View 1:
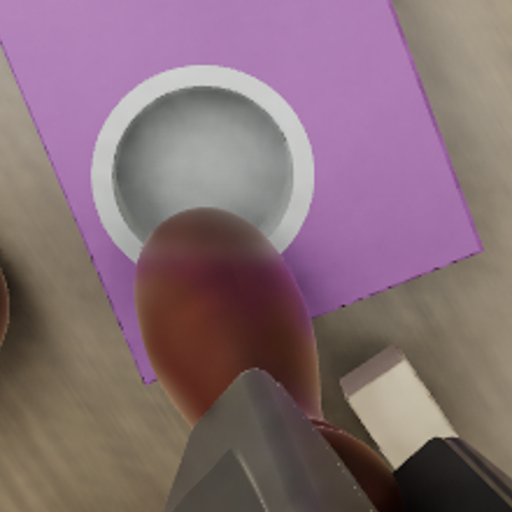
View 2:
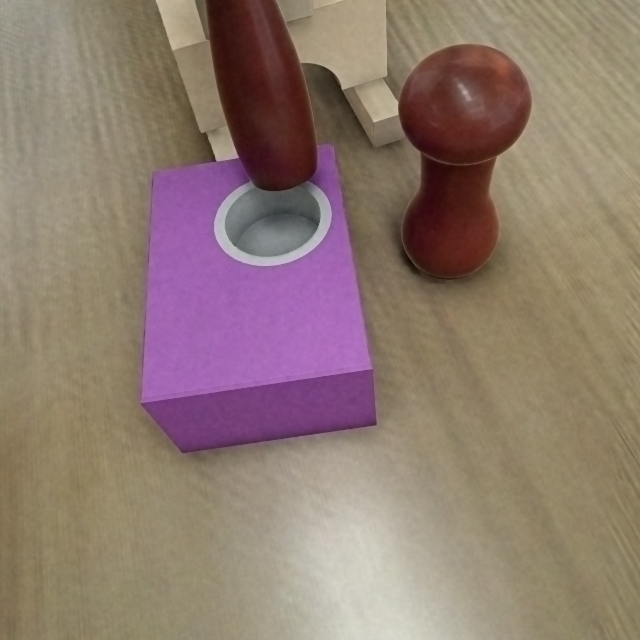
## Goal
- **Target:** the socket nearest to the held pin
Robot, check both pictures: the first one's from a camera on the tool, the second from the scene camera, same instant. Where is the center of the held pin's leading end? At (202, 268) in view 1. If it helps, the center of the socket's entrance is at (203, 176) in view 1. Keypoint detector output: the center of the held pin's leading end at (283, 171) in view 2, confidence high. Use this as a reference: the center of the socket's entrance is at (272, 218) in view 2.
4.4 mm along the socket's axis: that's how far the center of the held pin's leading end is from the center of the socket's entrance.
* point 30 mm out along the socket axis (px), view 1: (209, 218)
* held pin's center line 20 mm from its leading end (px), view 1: (227, 331)
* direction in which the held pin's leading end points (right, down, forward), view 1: [-0.19, -0.33, 0.92]
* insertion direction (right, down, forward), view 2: [0.11, 0.53, 0.84]
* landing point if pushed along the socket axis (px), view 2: (286, 185)
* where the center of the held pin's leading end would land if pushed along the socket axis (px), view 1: (201, 261)

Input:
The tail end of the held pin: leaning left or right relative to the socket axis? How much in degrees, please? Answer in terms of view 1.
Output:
6.8° right

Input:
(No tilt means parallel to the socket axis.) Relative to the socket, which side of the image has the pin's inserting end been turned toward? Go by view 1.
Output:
Left

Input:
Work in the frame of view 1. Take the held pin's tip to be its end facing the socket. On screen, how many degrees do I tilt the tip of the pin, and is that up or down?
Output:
9.3°, down

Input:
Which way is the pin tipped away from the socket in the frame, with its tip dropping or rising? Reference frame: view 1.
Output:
rising

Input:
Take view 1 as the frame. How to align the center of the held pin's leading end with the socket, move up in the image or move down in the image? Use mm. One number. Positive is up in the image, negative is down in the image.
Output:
10.8

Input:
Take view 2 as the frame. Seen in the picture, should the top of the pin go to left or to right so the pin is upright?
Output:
right
